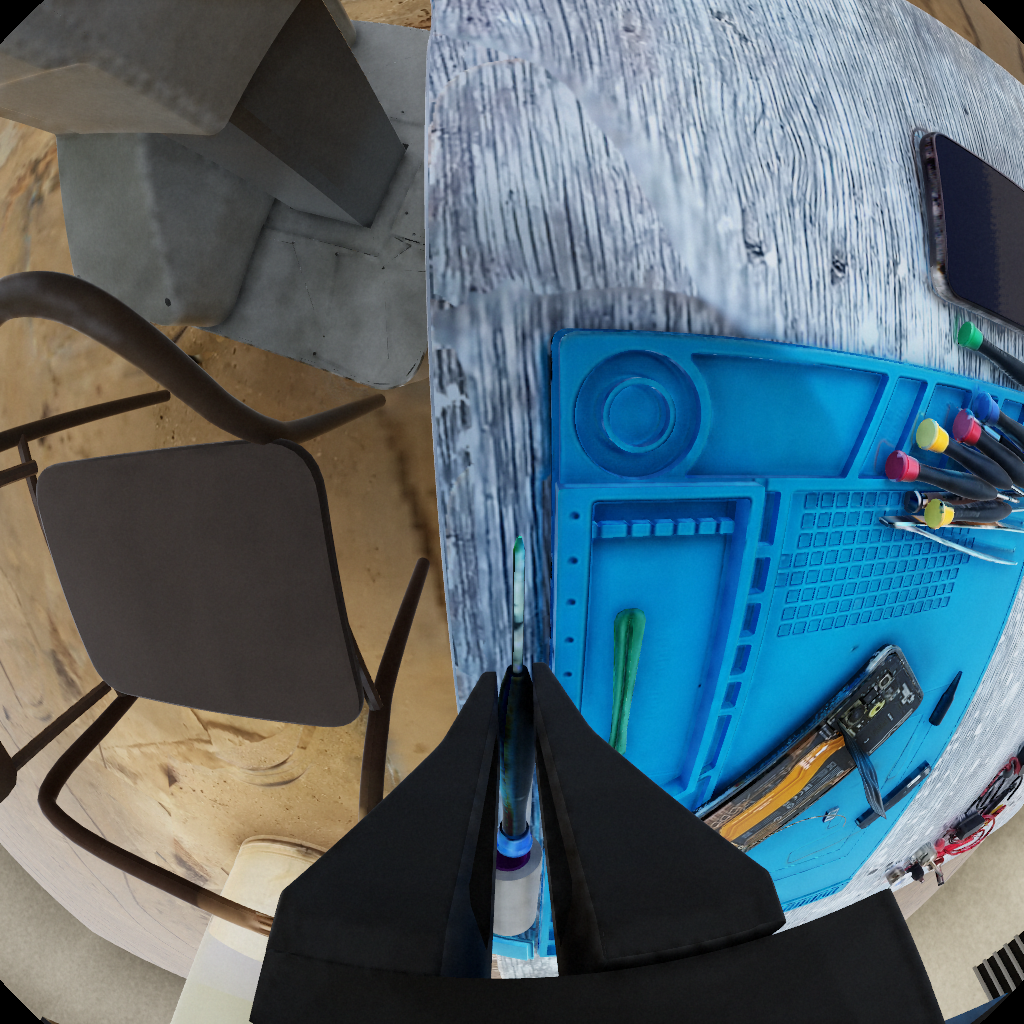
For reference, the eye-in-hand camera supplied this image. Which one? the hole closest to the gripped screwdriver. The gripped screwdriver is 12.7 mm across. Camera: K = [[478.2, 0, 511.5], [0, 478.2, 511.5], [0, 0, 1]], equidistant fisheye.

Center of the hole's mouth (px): [507, 853]
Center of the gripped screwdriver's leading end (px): [513, 843]
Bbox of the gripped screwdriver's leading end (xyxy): [495, 828, 532, 858]
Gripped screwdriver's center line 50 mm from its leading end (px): [515, 762]
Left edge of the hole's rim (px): [488, 852]
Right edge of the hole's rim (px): [527, 852]
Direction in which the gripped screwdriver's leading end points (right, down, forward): [-0.01, 0.92, 0.39]
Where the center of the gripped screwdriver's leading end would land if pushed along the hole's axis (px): [513, 853]
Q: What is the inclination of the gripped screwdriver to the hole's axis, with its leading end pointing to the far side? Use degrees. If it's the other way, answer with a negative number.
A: 5
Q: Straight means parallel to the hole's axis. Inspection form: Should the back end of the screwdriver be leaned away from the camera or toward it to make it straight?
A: The back end should be leaned 5° away from the camera.
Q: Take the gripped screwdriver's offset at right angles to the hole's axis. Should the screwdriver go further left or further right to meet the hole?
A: left
